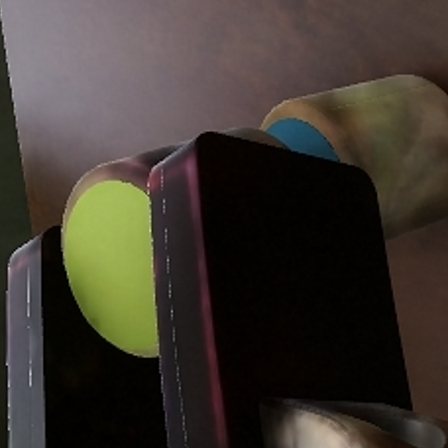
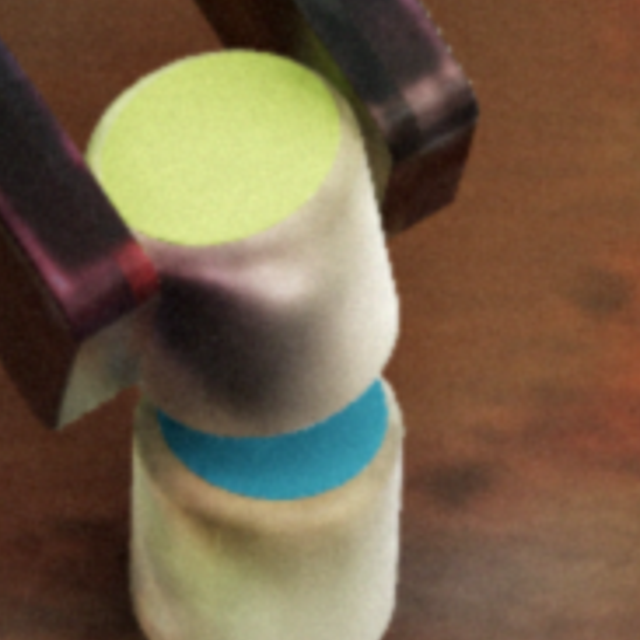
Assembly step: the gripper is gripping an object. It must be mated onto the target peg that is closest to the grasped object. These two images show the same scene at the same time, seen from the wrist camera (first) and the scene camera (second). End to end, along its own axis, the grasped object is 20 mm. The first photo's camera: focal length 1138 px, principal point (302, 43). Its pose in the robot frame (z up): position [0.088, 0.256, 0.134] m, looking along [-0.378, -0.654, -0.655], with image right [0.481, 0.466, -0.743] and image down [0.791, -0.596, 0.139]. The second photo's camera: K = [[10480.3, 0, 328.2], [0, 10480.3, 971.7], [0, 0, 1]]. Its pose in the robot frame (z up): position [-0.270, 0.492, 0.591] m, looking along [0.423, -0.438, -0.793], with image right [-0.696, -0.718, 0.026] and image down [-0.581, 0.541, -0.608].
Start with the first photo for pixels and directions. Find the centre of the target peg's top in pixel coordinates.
(301, 182)

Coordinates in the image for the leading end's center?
(258, 211)

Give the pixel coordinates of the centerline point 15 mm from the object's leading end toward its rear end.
(155, 250)

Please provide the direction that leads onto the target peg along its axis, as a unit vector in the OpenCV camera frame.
[0.74, -0.14, 0.66]

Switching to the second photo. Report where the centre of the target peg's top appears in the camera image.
(268, 419)

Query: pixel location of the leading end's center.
(263, 336)

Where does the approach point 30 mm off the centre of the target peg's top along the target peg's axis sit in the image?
(278, 119)

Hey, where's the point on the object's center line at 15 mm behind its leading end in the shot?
(230, 193)

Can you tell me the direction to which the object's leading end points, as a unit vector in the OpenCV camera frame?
[0.14, 0.58, 0.80]

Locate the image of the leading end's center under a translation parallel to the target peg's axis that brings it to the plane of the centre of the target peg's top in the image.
(261, 400)

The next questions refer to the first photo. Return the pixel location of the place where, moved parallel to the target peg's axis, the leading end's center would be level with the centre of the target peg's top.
(304, 197)

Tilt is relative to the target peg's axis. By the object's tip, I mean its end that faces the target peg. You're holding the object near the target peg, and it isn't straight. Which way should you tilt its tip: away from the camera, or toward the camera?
toward

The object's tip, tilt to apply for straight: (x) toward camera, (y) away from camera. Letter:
x

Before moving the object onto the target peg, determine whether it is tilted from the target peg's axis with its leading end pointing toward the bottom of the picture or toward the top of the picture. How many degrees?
Up, 2 degrees

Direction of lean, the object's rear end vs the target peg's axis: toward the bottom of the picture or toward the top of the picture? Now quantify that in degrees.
Down, 2 degrees

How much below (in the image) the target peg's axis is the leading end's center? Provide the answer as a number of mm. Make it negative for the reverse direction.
1.7

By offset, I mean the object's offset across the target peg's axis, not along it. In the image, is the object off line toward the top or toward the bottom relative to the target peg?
Toward the bottom

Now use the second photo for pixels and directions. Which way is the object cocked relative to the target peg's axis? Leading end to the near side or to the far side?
Far side
